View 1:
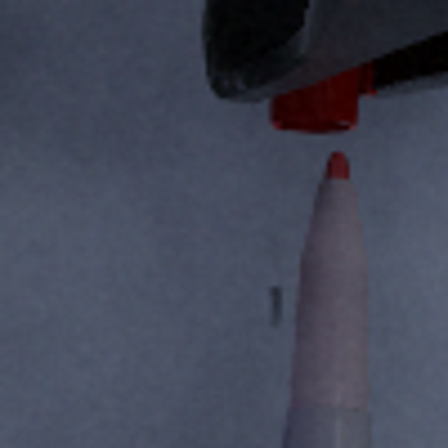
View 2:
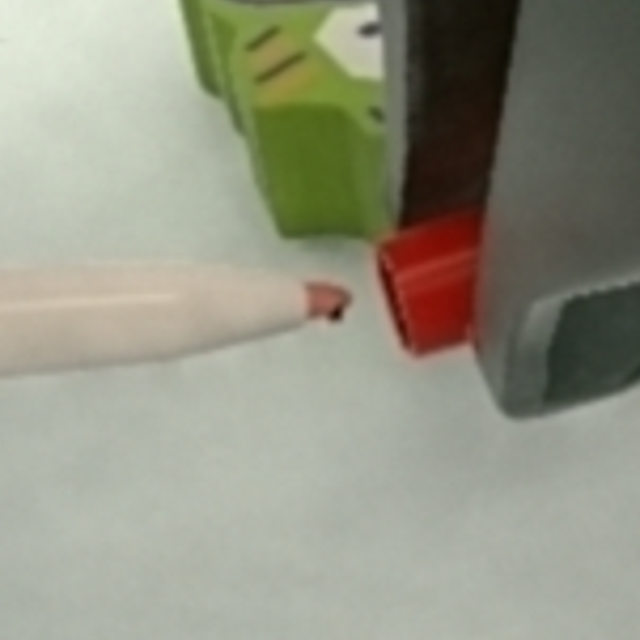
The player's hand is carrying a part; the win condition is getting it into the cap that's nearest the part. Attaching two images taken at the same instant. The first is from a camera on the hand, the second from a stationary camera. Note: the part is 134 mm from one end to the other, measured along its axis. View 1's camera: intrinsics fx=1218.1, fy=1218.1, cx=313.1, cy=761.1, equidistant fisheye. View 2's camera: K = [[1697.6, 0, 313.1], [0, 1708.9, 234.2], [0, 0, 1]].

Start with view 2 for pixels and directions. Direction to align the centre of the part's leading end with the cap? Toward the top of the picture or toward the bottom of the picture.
down
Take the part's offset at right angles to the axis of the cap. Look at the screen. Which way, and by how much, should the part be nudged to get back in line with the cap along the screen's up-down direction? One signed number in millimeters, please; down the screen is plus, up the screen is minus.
+1.1 mm
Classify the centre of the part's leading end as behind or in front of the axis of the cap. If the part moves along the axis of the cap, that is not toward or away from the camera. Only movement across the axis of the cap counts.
in front
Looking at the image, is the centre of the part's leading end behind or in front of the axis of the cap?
in front
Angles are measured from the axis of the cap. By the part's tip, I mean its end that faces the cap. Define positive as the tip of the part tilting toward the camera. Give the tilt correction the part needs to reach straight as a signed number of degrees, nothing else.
9
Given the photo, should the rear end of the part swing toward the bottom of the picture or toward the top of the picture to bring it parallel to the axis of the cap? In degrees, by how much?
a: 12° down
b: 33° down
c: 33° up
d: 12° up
a
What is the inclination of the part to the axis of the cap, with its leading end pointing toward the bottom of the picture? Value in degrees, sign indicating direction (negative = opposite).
12
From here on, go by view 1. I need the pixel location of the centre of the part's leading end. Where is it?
[338, 152]
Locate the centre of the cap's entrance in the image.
[313, 126]
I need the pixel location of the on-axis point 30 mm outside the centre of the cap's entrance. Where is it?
[306, 365]
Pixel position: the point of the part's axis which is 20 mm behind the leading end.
[332, 308]
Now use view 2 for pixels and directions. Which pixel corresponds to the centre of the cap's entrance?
[393, 301]
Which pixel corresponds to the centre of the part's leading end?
[352, 299]
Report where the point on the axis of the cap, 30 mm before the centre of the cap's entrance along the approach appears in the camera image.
[46, 408]
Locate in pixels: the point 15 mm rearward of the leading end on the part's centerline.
[169, 312]
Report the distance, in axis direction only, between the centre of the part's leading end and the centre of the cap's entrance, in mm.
3.8 mm
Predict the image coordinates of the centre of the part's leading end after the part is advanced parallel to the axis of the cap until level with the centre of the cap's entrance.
[397, 286]
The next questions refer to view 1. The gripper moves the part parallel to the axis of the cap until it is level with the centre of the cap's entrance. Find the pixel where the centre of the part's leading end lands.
[339, 121]
